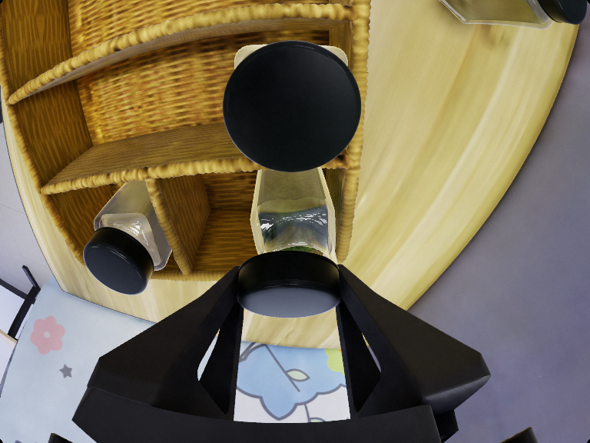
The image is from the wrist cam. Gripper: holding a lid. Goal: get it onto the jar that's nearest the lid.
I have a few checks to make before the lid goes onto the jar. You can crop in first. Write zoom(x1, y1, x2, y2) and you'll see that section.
zoom(190, 150, 390, 350)
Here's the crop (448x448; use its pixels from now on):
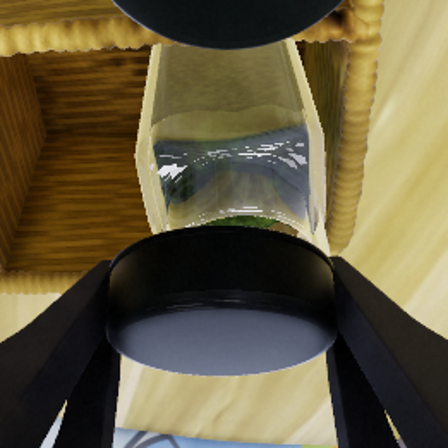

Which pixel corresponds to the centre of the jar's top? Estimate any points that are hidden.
(240, 274)

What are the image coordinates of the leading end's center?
(221, 281)

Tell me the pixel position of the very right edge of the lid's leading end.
(333, 277)

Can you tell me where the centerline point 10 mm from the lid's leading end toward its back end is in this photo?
(221, 330)

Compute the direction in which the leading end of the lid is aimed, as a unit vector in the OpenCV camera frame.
[-0.02, -0.79, 0.61]

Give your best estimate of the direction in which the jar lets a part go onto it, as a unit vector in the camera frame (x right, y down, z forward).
[-0.04, -0.62, 0.79]

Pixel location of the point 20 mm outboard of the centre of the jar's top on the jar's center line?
(245, 356)

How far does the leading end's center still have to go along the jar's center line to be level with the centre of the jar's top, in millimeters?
5.9 mm

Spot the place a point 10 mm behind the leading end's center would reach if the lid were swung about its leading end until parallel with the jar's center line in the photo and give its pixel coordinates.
(222, 323)

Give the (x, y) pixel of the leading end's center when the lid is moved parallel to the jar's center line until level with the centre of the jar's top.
(220, 258)

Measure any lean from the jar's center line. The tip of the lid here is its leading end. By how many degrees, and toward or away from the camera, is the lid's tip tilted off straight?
15 degrees, toward the camera.

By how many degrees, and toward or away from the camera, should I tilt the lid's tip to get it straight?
15 degrees, away from the camera.

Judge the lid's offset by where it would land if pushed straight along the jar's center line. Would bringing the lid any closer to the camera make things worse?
Yes

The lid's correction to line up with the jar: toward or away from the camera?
Away

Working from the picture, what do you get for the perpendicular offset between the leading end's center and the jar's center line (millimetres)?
6.4 mm
